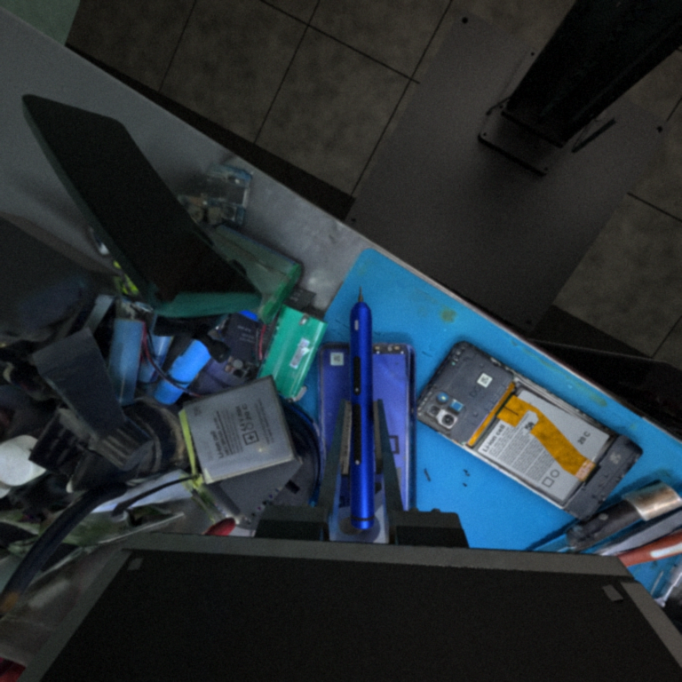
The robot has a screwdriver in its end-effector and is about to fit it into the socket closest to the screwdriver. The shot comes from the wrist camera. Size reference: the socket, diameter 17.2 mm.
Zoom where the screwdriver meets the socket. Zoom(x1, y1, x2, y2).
zoom(300, 460, 440, 600)
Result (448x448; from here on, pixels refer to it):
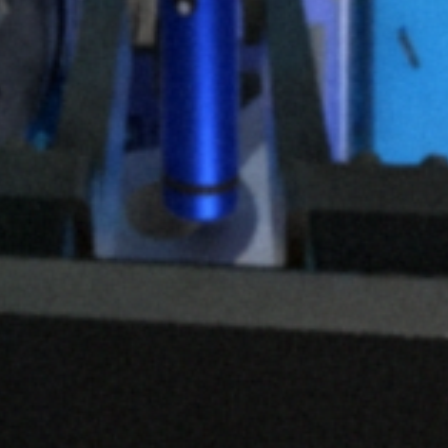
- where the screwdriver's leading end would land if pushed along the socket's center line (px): (200, 225)
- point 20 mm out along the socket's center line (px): (162, 121)
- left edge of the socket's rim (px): (123, 209)
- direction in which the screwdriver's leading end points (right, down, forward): [0.00, 0.99, -0.12]
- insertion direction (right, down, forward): [0.02, 0.99, 0.10]
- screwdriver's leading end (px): (200, 206)
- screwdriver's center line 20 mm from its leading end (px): (199, 105)
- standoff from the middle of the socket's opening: 4.2 mm
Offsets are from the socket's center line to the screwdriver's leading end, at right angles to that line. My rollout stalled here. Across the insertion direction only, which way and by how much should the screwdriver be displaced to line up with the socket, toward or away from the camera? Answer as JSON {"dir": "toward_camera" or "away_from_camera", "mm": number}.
{"dir": "away_from_camera", "mm": 4.3}
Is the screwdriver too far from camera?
No
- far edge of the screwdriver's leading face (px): (199, 187)
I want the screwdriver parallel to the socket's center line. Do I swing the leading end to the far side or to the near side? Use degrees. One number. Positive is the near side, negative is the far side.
-12.7
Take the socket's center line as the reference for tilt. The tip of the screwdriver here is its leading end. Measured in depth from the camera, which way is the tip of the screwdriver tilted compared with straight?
Toward the camera
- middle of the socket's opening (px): (164, 209)
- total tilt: 12.7°
